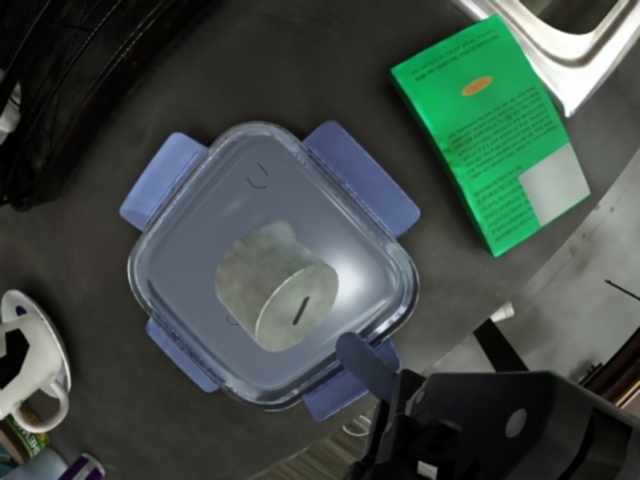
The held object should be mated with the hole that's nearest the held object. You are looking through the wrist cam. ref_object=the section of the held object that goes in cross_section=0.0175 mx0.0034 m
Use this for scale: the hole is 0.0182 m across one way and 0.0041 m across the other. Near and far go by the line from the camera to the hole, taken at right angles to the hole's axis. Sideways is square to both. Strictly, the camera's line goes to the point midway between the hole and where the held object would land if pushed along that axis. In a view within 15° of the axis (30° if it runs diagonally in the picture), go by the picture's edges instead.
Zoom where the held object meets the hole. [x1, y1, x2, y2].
[280, 270, 430, 420]
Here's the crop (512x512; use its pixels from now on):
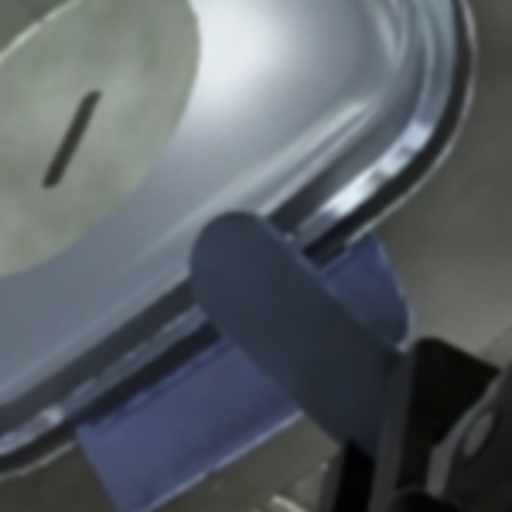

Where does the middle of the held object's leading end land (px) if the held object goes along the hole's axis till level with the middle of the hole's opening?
[86, 135]

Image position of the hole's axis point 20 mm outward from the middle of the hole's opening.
[161, 219]

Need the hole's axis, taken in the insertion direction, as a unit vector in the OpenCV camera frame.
[-0.67, -0.46, 0.58]

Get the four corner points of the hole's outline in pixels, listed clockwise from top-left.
[86, 91], [103, 90], [57, 185], [39, 188]

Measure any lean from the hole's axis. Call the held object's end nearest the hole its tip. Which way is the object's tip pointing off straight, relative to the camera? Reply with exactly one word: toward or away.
away

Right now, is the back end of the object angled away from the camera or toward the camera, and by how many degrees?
Toward the camera, 5 degrees

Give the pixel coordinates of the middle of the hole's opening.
[71, 140]

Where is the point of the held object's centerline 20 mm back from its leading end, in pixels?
[296, 324]

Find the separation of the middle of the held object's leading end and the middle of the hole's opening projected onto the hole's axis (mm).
25 mm

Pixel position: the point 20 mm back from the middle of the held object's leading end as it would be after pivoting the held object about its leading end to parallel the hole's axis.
[304, 321]
